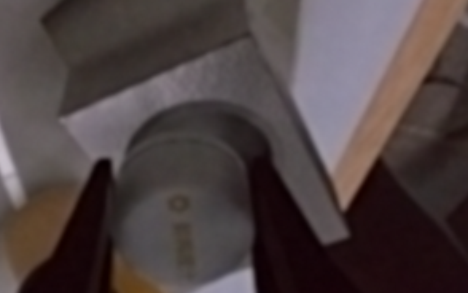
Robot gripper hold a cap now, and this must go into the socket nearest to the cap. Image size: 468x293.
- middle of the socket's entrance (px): x=203, y=166
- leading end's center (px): x=180, y=186
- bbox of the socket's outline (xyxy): [134, 109, 273, 216]
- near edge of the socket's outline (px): x=201, y=109
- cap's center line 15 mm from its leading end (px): x=182, y=227
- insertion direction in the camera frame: [0.03, -0.62, 0.78]
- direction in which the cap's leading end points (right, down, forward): [0.01, -0.54, 0.84]
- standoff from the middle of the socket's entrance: 16.4 mm
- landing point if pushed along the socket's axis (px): x=179, y=143
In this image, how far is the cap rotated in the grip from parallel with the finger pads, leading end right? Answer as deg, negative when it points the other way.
0
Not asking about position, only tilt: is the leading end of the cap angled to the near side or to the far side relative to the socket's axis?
far side
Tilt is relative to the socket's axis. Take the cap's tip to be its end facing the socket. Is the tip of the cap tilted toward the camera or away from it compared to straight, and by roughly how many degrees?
Away from the camera, 6°
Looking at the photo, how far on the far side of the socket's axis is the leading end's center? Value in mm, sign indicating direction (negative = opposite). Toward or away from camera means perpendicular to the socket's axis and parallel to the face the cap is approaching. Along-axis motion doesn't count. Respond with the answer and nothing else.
-8.0
